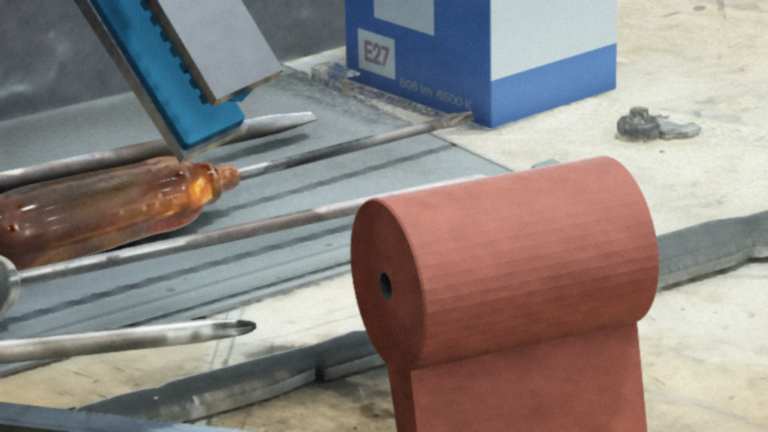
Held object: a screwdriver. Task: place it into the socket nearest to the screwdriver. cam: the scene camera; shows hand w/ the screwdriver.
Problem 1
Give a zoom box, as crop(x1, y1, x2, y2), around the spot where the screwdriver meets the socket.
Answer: crop(40, 42, 430, 432)
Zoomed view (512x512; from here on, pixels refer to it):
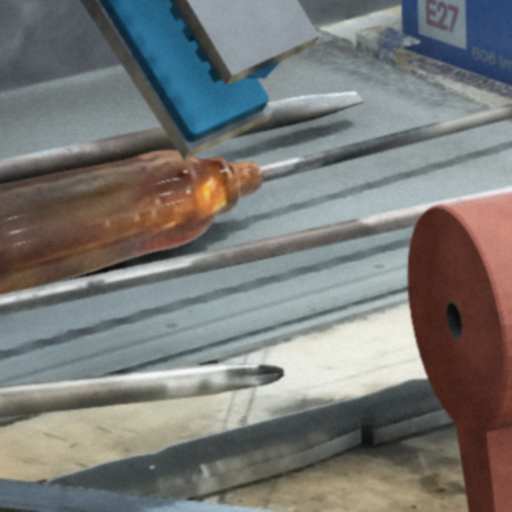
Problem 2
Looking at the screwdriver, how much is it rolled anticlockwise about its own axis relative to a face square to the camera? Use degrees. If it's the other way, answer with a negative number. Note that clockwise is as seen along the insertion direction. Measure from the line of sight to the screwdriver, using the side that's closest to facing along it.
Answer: -7
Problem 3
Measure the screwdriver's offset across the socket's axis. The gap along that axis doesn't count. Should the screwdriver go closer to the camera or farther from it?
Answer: Farther
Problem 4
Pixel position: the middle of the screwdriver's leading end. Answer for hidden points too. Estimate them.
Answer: [284, 372]
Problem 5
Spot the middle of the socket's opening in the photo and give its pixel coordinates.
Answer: [454, 320]
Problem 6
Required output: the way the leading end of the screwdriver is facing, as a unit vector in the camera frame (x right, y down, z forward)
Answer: [0.92, -0.08, 0.40]
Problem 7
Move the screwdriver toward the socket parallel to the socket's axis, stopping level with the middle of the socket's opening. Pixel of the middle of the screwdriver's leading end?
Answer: [460, 335]
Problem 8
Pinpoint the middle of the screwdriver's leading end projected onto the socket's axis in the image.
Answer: [278, 355]
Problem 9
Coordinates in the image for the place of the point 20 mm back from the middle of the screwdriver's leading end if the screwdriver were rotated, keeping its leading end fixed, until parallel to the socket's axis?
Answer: [173, 394]
